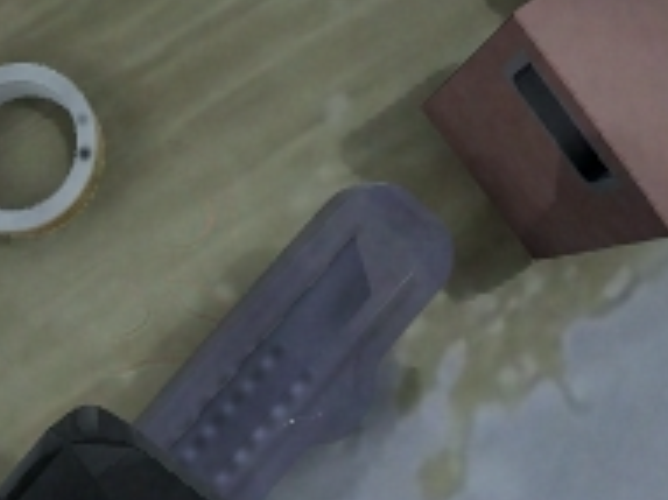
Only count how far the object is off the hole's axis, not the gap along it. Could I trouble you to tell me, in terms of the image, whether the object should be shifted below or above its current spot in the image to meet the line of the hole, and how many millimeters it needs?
Below, 3.7 mm
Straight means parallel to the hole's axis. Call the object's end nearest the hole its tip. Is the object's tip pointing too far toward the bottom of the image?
No
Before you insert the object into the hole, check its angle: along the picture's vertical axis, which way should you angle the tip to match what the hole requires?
Down
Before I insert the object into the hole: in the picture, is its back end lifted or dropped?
Dropped
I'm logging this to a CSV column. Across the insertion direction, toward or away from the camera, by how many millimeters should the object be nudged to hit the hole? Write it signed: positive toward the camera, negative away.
7.1
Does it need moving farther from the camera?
No.
